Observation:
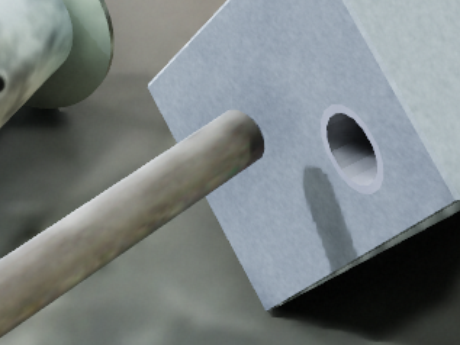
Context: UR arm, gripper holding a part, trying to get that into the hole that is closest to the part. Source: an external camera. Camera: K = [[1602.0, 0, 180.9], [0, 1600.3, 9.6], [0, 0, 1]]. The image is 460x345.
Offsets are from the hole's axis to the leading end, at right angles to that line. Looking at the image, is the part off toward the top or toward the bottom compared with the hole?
It's off toward the top of the image.

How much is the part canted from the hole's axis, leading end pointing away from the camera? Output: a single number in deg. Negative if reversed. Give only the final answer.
6

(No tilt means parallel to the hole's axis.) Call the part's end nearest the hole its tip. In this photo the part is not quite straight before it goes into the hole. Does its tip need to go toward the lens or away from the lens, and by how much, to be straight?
Toward the lens, 6°

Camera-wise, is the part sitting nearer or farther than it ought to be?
farther

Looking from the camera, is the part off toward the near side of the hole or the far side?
Far side

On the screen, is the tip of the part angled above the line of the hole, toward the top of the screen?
Yes

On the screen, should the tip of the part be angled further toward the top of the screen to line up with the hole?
No
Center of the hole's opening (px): (351, 149)
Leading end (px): (247, 132)
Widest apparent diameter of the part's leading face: 58 px
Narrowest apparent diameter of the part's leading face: 33 px
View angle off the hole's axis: 58°
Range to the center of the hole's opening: 19.7 cm
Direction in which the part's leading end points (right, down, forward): [0.69, -0.43, 0.58]
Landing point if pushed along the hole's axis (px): (293, 111)
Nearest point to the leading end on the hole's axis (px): (304, 171)
